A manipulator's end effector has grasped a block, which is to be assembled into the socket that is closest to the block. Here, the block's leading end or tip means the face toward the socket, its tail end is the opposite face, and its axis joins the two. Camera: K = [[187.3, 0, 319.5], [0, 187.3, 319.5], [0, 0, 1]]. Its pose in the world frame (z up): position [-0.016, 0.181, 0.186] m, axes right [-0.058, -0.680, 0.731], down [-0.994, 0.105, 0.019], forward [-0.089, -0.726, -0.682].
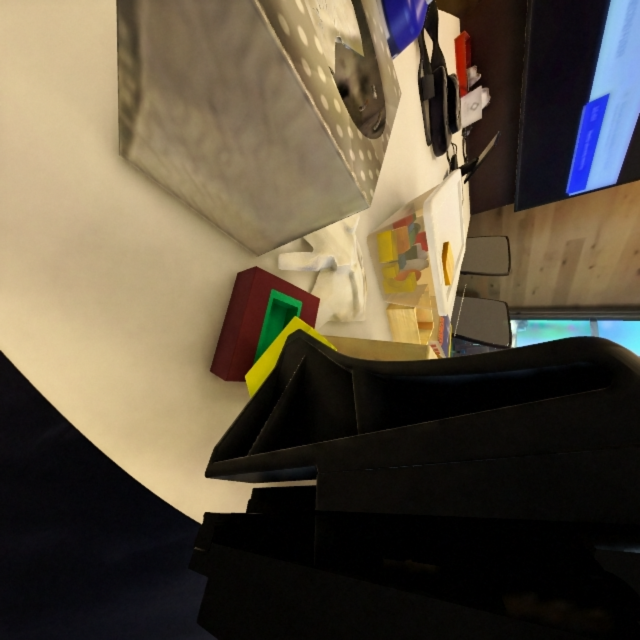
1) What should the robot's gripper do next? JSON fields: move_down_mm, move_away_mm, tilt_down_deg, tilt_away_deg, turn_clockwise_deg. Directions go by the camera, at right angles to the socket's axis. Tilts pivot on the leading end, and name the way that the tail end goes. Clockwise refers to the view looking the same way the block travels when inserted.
{"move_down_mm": -17.0, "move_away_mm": 9.7, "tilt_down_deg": -19, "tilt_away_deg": 13, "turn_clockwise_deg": -19}
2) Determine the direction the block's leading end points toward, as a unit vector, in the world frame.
[0.23, -0.31, -0.92]
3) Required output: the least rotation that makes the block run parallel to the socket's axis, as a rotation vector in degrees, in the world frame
[18, 14, 0]
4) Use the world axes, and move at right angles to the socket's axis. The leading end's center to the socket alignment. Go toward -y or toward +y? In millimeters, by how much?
-y, 14.7 mm
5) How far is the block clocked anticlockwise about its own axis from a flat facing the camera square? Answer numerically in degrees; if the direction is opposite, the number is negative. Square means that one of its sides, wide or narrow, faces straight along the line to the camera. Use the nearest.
17
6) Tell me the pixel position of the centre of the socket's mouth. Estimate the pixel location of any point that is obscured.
(279, 333)
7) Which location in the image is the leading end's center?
(283, 354)
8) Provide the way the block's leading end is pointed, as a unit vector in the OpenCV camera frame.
[-0.48, -0.28, 0.83]
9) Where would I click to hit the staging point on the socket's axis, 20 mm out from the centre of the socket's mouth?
(293, 334)
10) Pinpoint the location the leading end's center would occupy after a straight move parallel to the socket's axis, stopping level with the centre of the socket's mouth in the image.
(267, 350)
